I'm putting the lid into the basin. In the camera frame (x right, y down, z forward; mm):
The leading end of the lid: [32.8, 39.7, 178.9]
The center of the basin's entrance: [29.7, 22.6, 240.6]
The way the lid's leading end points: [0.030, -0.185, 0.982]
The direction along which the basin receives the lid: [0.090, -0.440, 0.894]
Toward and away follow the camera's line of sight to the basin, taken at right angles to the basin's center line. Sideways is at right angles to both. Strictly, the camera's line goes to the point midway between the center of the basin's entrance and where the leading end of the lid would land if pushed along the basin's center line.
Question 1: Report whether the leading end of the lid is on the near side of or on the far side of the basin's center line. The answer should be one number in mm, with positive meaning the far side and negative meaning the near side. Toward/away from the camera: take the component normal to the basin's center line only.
-11
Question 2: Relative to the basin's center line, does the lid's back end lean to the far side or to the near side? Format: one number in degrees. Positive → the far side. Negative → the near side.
-15
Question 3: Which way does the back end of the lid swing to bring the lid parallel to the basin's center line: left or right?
left
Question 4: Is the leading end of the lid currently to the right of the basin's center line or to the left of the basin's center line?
right
